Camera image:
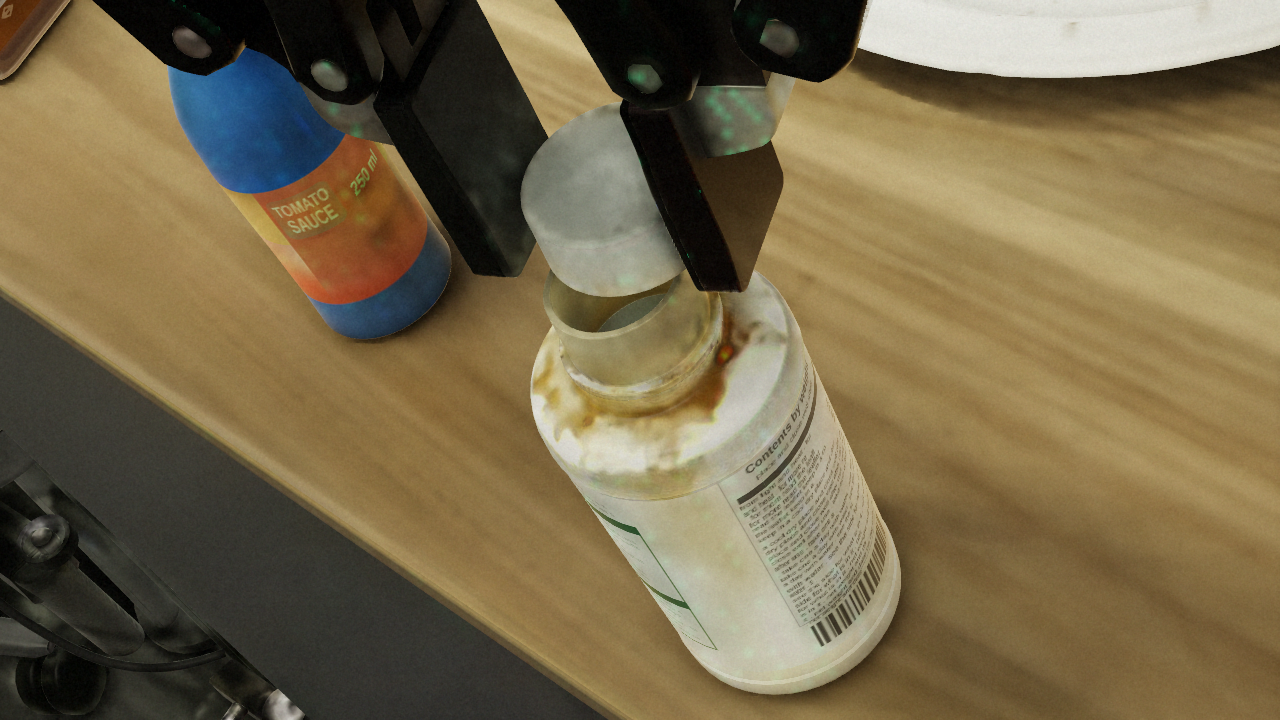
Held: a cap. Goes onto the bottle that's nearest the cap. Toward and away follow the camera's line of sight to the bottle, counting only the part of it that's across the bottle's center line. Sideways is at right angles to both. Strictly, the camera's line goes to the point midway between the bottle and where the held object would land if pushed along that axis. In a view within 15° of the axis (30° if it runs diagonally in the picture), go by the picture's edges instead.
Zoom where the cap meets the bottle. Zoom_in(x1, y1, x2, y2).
zoom_in(560, 90, 880, 410)
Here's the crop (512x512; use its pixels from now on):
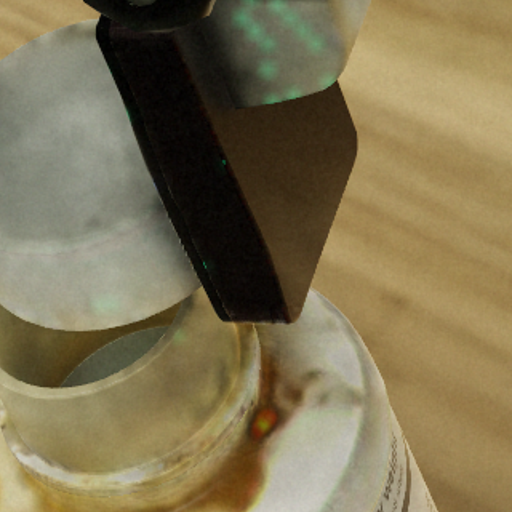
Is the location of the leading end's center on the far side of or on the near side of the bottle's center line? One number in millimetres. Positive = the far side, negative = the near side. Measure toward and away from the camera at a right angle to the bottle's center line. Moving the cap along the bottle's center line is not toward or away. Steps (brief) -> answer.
Leading end at (119,211), bottle at (82,300)
Gap along the axis ≈ 5.0 mm
Pushed straight on, it lands at (137,247)
Its miss has a component of 21.5 px to the far side
Scale that way ≈ 8.03 px/mm
Offset = 21.5 / 8.03 = 2.7 mm
=> 2.7
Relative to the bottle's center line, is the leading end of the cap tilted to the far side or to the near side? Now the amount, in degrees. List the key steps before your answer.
Leading end at (119,211)
10 mm back along its center line: (80,137)
If it were straight, that would be at (80,137)
The difference has a component of 0.3 px to the far side
At about 8.01 px/mm, that's 0.3 / 8.01 = 0.0 mm
Its tail end leans asin(0.0 / 10) = 0° that way
=> 0°
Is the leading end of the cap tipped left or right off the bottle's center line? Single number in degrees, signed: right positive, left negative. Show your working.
Leading end at (119,211)
10 mm back along its center line: (80,137)
If it were straight, that would be at (80,137)
The difference has a component of 0.3 px left
At about 11.67 px/mm, that's 0.3 / 11.67 = 0.0 mm
Its tail end leans asin(0.0 / 10) = 0° that way
=> 0
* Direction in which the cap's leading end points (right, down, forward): [0.33, 0.58, 0.75]
